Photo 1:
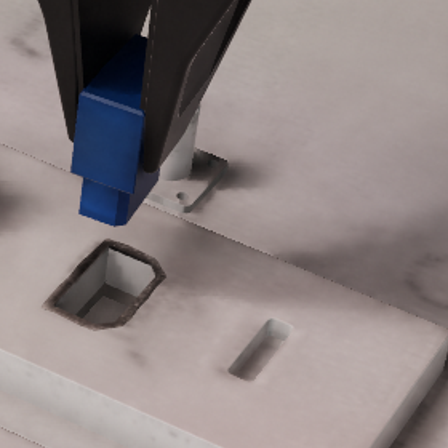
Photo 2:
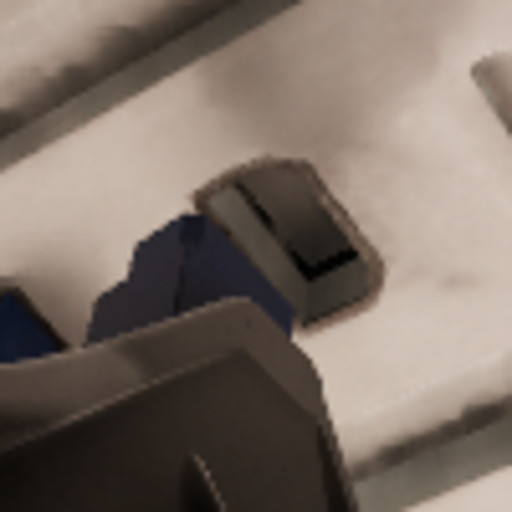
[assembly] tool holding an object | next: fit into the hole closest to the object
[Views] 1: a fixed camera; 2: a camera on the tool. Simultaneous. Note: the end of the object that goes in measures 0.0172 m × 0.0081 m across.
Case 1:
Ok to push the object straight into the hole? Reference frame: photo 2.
No. Roll the object 5.1 deg clockwise, as seen from its back end. Move the object 7.5 mm to the right and 3.6 mm further from the camera. Then slide it straight in.

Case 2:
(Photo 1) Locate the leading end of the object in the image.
[120, 194]

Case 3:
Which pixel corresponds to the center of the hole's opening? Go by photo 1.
[108, 286]

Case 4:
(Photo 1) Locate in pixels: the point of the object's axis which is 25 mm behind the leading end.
[136, 76]

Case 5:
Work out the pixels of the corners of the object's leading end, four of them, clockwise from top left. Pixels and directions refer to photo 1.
[119, 160], [162, 175], [122, 229], [78, 214]

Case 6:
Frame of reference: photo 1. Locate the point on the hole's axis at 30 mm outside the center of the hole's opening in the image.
[128, 147]

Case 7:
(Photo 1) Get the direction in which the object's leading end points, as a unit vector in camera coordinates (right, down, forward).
[-0.12, 0.79, 0.61]

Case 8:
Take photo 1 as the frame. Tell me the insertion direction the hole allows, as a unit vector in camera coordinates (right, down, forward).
[-0.13, 0.79, 0.60]

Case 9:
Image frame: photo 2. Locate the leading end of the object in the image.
[219, 282]

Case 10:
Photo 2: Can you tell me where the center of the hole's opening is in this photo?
[296, 244]

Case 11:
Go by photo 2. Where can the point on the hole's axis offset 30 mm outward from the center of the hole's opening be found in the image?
[279, 423]

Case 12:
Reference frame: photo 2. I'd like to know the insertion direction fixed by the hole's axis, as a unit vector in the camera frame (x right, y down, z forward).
[0.12, -0.48, 0.87]

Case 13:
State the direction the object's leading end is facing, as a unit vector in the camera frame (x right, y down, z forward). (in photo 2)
[0.11, -0.48, 0.87]

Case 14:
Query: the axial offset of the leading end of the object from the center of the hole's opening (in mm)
13.7 mm

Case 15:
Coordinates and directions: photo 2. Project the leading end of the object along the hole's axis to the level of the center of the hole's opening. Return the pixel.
[231, 208]

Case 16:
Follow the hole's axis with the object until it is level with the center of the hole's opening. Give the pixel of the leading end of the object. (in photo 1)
[112, 256]

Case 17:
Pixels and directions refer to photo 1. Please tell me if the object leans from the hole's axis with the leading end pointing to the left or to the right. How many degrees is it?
right, 0.2 deg
